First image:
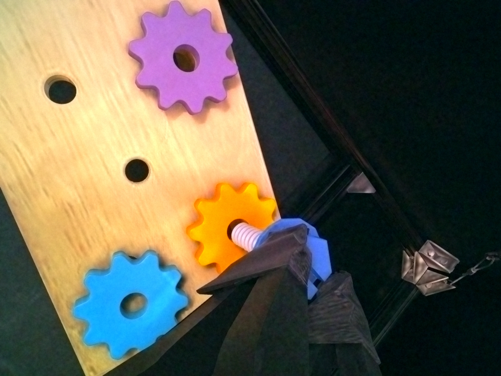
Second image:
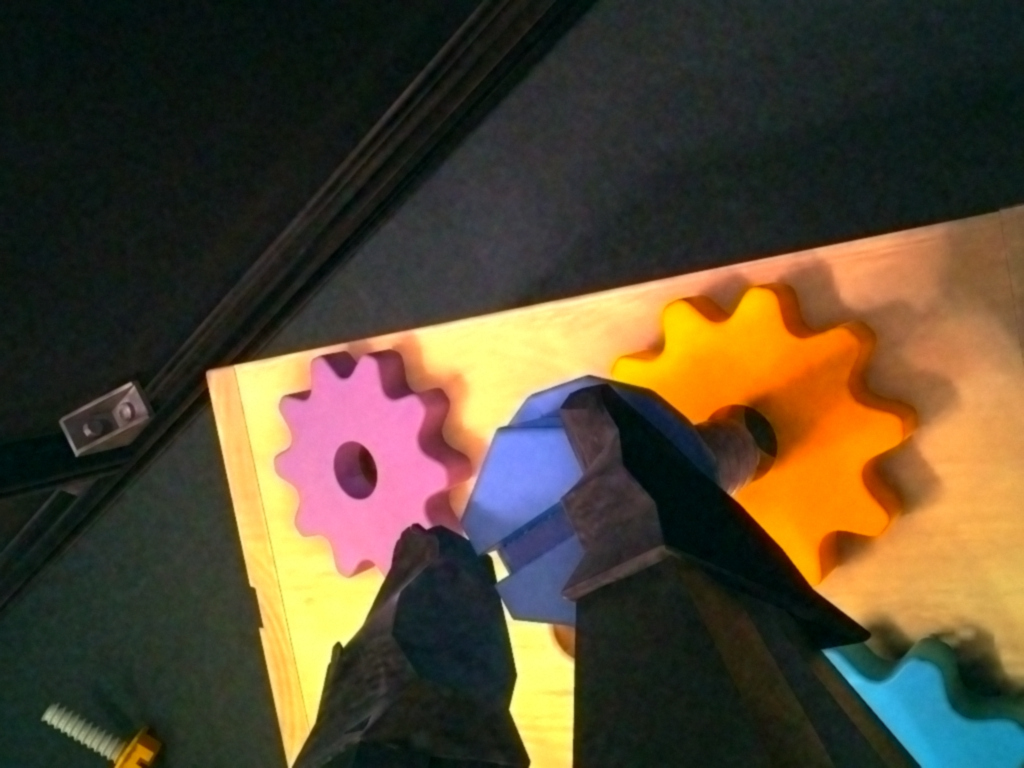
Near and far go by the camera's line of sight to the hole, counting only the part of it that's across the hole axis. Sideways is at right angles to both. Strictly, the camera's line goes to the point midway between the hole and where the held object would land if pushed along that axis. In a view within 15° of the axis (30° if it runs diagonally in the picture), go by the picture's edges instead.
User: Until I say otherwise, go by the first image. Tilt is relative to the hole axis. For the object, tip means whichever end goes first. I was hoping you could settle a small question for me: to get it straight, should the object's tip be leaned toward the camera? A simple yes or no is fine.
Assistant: No
